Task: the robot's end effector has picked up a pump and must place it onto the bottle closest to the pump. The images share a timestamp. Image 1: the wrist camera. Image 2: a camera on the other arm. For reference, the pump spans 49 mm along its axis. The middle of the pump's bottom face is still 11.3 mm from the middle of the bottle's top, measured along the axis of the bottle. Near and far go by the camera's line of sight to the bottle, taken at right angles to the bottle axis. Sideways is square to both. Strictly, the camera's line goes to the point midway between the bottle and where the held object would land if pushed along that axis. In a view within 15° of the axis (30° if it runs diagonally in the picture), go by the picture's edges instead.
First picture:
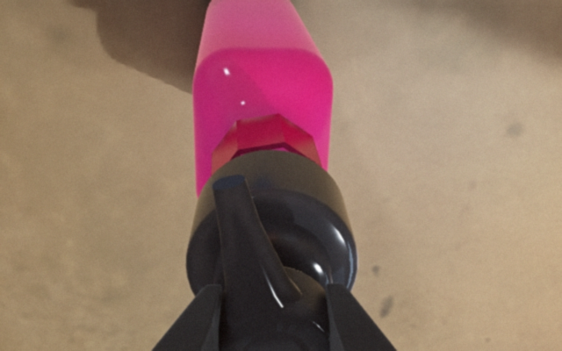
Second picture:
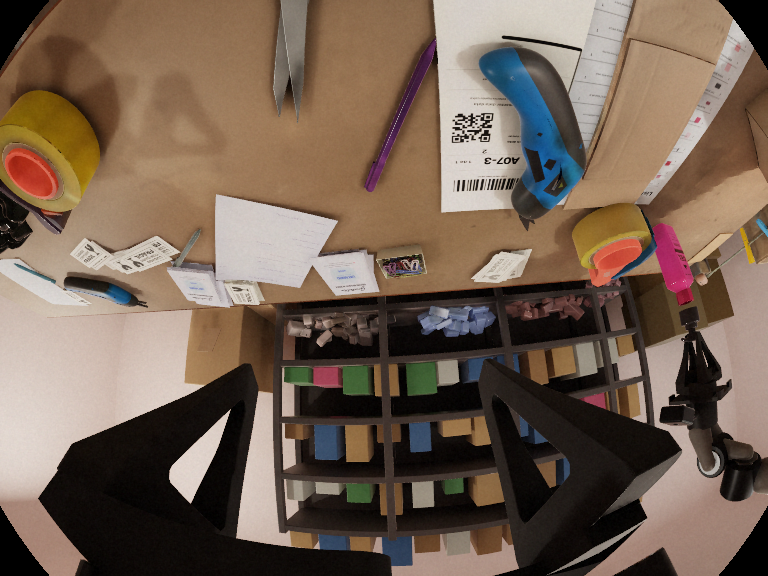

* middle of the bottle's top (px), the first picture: [270, 195]
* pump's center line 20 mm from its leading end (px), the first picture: [272, 265]
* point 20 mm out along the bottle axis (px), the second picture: [689, 315]
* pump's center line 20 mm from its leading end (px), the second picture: [690, 322]
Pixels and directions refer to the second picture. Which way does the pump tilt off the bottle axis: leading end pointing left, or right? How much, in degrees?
3.6° right
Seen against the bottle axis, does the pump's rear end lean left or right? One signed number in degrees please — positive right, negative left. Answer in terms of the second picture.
-3.6
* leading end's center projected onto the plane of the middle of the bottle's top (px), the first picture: [268, 197]
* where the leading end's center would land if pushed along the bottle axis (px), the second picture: [686, 302]
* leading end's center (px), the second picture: [688, 309]
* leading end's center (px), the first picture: [270, 220]
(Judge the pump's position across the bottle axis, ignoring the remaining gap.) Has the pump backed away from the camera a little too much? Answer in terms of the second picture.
Yes
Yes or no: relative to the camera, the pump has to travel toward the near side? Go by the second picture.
Yes
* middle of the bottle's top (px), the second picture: [686, 302]
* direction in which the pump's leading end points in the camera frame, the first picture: [-0.03, -0.40, 0.92]
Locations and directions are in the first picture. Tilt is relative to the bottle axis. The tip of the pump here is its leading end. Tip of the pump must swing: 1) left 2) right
1
